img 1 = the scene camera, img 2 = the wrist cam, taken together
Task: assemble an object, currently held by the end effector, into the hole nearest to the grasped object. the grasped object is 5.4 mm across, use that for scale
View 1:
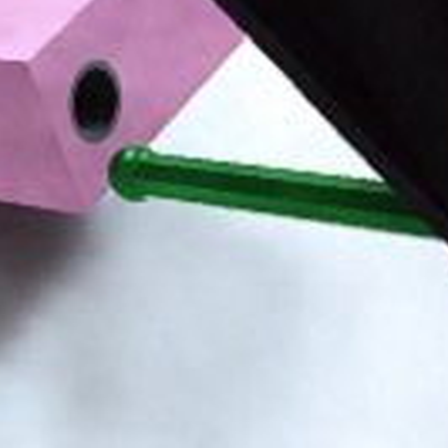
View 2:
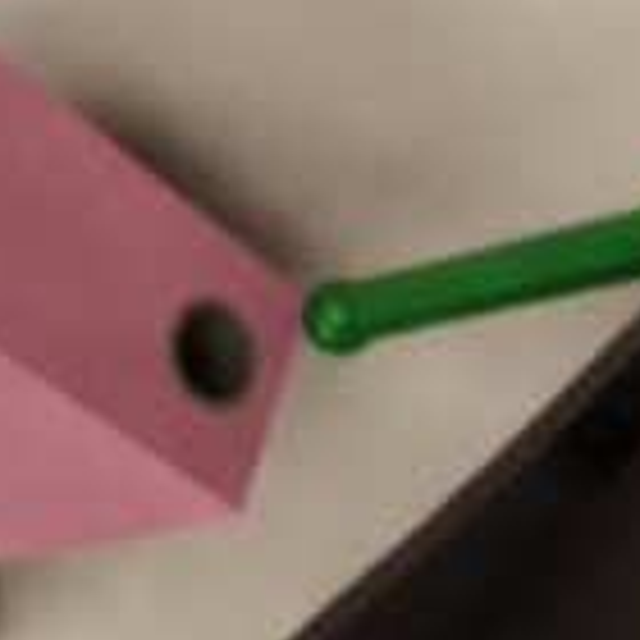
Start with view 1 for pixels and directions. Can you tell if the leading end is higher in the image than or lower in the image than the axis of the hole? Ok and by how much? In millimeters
6.3 mm lower

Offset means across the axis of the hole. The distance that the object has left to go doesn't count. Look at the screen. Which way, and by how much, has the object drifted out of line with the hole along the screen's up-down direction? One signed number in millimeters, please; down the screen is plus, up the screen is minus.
+6.3 mm

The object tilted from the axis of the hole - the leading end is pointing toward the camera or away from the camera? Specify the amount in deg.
1° away

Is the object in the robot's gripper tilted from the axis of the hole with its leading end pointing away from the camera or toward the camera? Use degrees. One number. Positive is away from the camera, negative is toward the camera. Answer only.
1

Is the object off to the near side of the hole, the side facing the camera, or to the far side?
near

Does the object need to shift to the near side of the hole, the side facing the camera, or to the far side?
far
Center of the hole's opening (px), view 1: (95, 101)
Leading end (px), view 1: (114, 170)
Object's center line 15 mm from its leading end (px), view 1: (243, 188)
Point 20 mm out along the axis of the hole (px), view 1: (269, 120)
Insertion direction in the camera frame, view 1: [-0.72, 0.02, 0.70]
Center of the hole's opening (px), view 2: (213, 353)
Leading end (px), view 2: (312, 323)
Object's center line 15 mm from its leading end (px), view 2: (481, 282)
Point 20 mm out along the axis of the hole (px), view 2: (437, 291)
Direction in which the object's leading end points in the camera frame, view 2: [-0.75, 0.21, 0.63]
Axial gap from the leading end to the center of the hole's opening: 3.6 mm
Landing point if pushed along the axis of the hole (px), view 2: (276, 333)
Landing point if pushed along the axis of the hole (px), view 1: (84, 166)
